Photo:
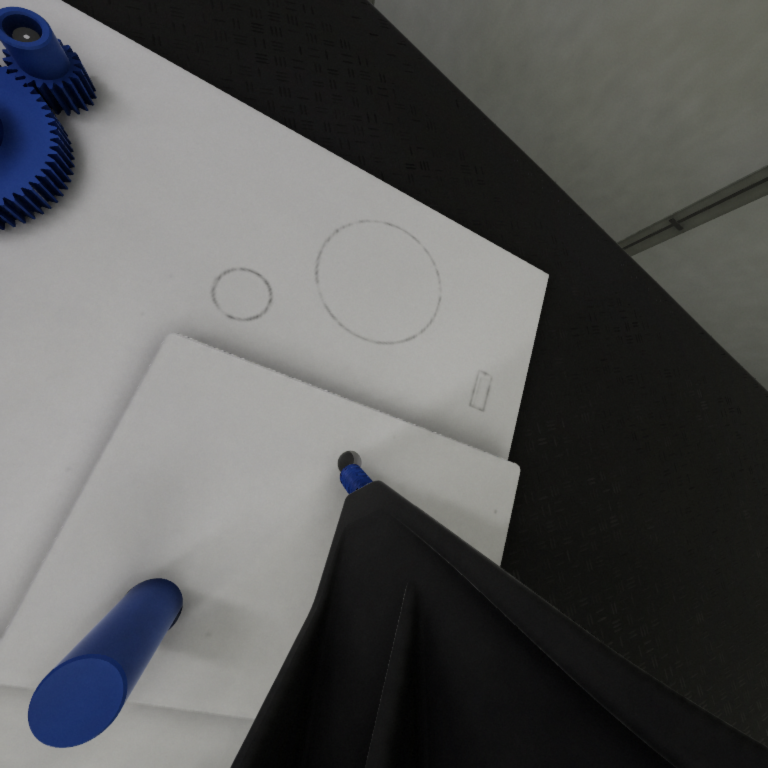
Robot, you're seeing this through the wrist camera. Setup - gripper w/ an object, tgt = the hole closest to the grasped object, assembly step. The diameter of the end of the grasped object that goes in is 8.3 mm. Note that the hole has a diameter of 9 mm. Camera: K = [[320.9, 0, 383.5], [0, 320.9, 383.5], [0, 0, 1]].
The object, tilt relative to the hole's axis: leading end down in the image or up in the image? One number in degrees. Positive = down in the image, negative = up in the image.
-16.6
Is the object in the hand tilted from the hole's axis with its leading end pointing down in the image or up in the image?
Up
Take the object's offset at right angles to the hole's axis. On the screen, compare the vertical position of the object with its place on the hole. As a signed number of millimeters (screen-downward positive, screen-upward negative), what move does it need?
-3 mm
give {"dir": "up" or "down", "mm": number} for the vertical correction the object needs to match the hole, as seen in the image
{"dir": "up", "mm": 3}
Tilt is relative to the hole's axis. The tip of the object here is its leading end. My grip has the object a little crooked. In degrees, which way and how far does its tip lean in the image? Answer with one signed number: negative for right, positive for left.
7.1°
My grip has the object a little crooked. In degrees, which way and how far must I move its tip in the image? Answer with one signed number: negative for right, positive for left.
-7.1°
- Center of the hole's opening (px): (349, 463)
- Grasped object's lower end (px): (350, 474)
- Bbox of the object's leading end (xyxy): [339, 463, 362, 486]
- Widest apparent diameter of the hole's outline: 25 px
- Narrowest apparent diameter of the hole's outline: 23 px
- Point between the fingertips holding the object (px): (381, 499)
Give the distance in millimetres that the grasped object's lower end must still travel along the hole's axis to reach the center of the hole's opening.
Hard to tell from nearly end-on: about 4 to 18 mm. A look from the side would help.
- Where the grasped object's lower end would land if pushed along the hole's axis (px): (344, 471)
